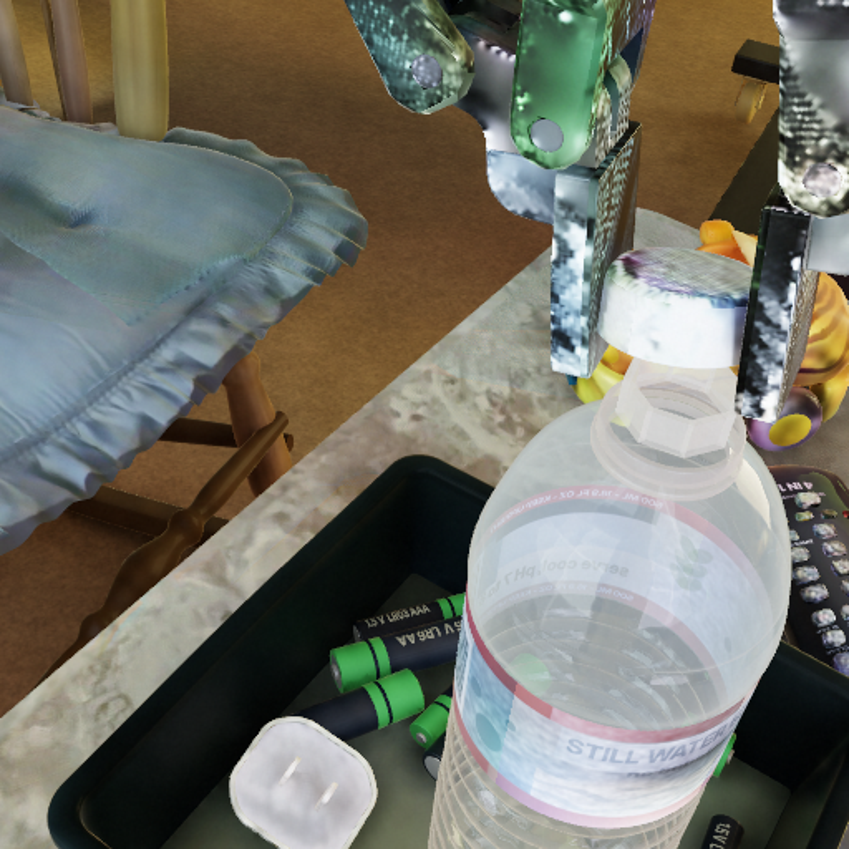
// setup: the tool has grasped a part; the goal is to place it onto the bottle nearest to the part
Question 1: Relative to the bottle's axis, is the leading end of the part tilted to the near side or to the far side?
Near side
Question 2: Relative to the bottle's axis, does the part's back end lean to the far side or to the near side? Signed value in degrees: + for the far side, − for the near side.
15
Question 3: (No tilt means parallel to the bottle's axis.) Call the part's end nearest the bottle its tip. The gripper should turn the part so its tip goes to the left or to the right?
So the tip goes to the left.
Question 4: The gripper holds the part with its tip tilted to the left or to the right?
The tip is tilted to the right.
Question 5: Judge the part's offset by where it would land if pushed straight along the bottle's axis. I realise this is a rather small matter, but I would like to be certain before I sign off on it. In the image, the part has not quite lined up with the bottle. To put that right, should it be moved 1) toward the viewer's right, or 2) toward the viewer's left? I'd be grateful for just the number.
1
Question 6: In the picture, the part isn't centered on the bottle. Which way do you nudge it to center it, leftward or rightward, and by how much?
Rightward, 3.4 mm
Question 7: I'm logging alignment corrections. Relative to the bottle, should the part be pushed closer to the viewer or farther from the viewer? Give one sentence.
It should be pushed farther from the viewer.
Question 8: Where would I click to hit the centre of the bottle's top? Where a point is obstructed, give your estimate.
(684, 383)
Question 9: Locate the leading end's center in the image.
(677, 334)
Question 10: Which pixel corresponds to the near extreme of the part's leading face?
(665, 365)
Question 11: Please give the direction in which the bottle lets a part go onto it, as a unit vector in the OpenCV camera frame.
[-0.08, 0.72, 0.69]
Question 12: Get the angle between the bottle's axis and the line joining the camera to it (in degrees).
51
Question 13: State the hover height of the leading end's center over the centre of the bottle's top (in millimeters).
14.3
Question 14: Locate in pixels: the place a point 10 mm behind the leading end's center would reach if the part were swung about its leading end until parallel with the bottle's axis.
(691, 285)
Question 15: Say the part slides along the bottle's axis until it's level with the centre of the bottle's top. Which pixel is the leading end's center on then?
(658, 399)
